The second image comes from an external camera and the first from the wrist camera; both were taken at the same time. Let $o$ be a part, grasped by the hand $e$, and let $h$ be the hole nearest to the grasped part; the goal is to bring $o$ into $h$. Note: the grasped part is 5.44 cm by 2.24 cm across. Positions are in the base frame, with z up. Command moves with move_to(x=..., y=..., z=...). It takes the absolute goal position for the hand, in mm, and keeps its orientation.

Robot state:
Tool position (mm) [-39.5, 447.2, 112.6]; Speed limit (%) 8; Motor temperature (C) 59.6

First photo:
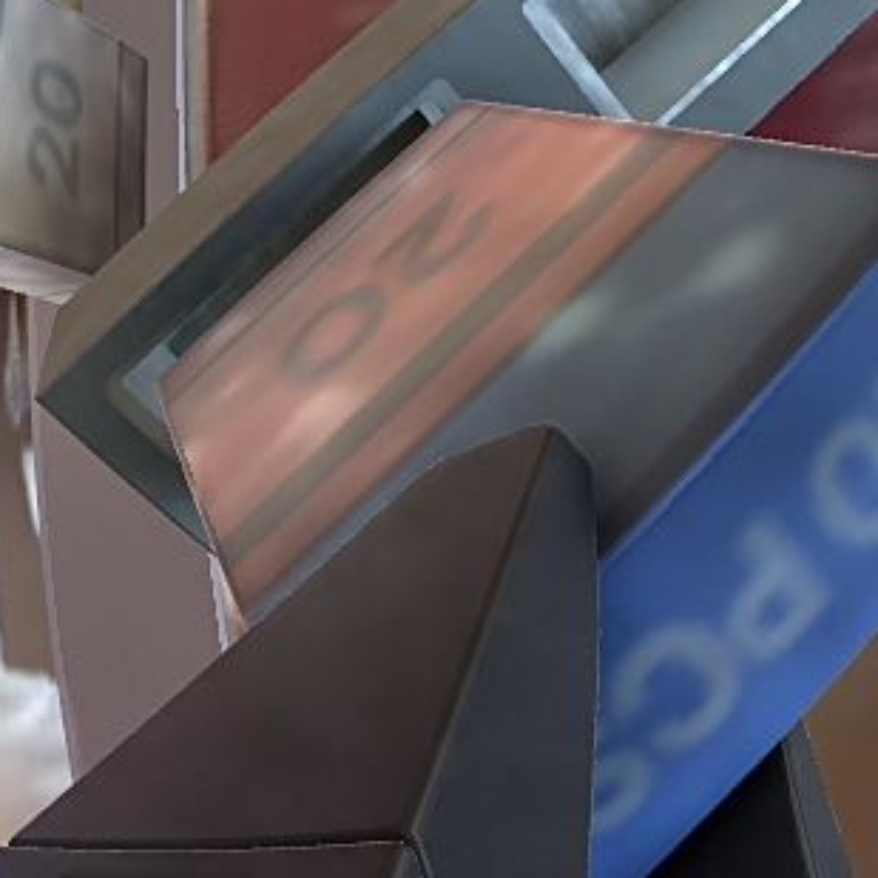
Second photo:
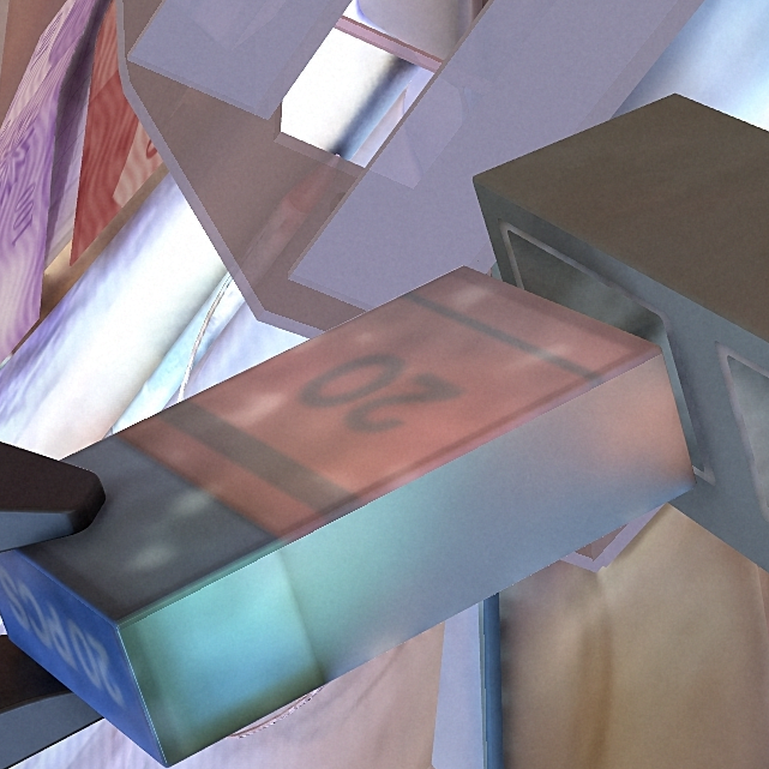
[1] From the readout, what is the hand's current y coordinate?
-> 447.2 mm
